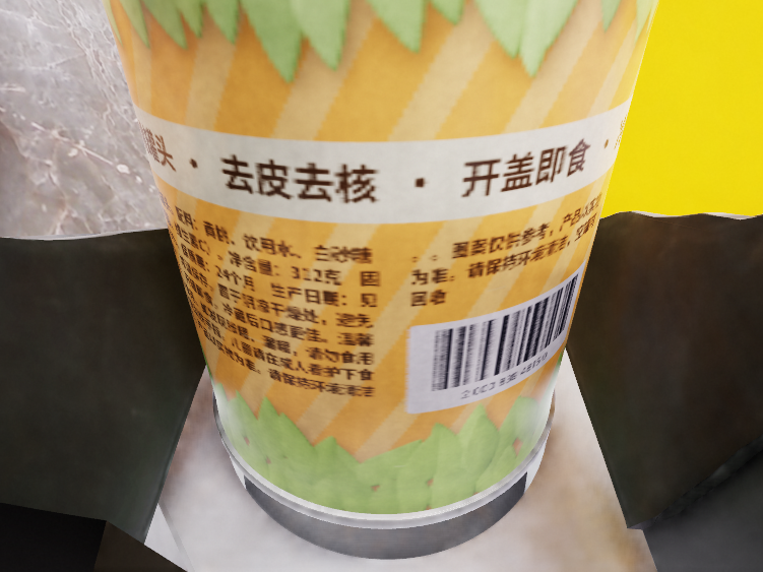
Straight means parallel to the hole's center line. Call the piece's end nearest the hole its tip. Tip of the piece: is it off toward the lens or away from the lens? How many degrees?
Toward the lens, 10°
